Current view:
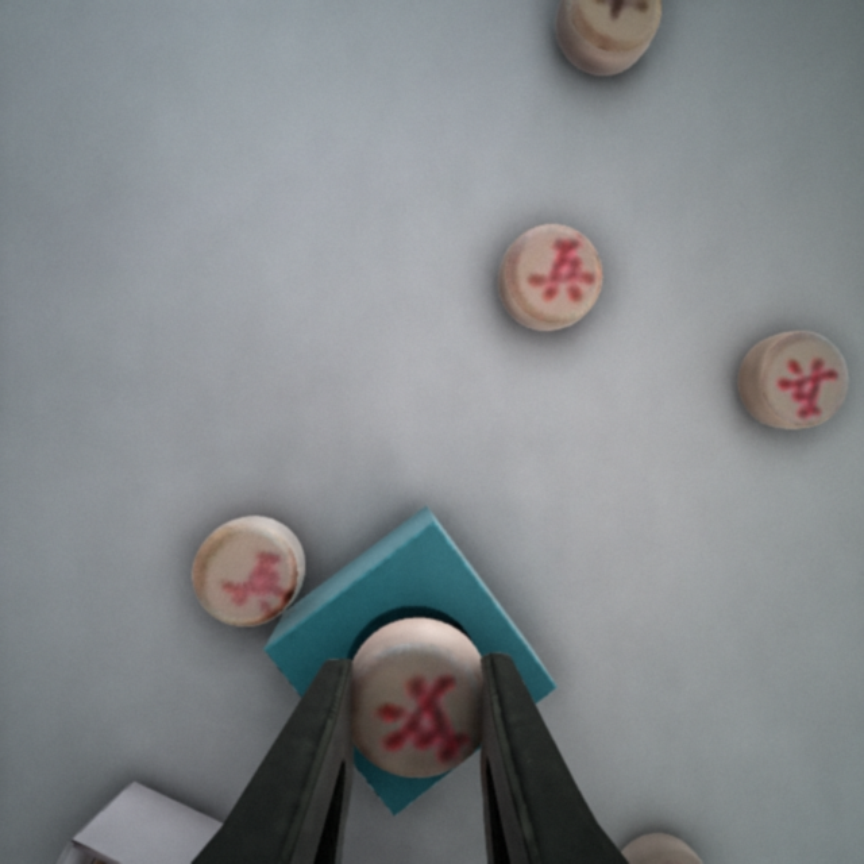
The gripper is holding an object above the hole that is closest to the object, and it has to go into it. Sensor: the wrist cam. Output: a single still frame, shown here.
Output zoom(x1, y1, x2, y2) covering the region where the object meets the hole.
zoom(250, 500, 570, 820)
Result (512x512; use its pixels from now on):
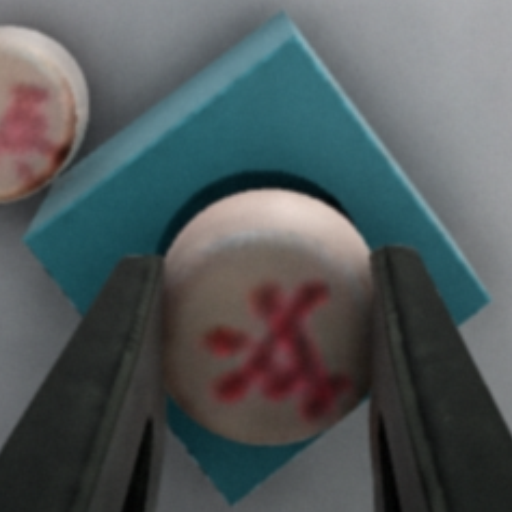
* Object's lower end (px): (269, 287)
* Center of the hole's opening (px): (259, 276)
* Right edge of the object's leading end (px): (377, 277)
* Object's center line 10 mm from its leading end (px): (267, 342)
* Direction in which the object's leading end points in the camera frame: [-0.01, -0.10, 0.99]
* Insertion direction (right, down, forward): [-0.08, -0.01, 1.00]
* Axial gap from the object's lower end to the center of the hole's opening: 16.5 mm
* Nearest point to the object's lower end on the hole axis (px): (266, 342)
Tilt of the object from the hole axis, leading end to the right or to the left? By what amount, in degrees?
5° right
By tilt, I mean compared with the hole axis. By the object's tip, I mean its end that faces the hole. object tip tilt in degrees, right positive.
5
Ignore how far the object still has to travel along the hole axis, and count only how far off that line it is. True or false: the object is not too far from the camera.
True
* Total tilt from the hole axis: 7°
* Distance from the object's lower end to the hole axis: 6.6 mm
